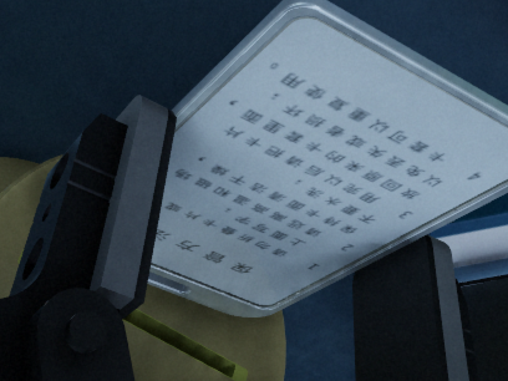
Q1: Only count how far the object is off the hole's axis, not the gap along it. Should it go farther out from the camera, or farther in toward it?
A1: Farther in toward the camera, 3 mm.
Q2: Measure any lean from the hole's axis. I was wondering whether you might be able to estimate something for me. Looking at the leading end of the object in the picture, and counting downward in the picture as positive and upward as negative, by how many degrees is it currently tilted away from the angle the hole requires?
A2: +4.8°
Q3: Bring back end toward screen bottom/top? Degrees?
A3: Toward screen bottom, 4.8°
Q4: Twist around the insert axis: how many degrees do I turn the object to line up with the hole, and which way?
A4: 7.4°, clockwise
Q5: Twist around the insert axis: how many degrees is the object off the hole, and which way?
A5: 7.4°, counterclockwise
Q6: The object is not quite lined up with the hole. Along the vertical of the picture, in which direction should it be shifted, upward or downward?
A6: Downward
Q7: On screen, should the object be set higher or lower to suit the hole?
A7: lower
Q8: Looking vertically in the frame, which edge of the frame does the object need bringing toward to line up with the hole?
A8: The bottom edge
